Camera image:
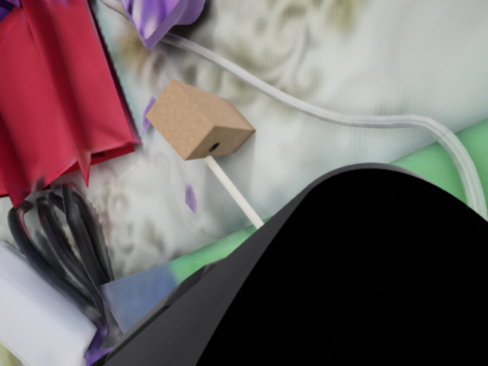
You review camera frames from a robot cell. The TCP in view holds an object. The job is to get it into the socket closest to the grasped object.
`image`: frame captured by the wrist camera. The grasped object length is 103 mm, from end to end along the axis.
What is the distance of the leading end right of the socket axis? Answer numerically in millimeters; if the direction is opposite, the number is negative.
-5.8
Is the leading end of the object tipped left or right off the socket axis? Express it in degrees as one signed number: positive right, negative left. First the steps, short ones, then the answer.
Leading end at [207, 158]
30 mm back along its center line: [246, 207]
If it were straight, that would be at [250, 205]
The difference has a component of 3.9 px left
At about 2.22 px/mm, that's 3.9 / 2.22 = 1.8 mm
Its back end leans asin(1.8 / 30) = 3° that way, so its leading end points right
So: 3
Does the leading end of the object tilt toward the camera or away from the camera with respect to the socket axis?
Away
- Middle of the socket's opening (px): [214, 147]
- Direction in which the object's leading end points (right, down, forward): [-0.60, -0.76, 0.25]
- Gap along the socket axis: 1.7 mm
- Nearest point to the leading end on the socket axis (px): [216, 149]
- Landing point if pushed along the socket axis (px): [205, 155]
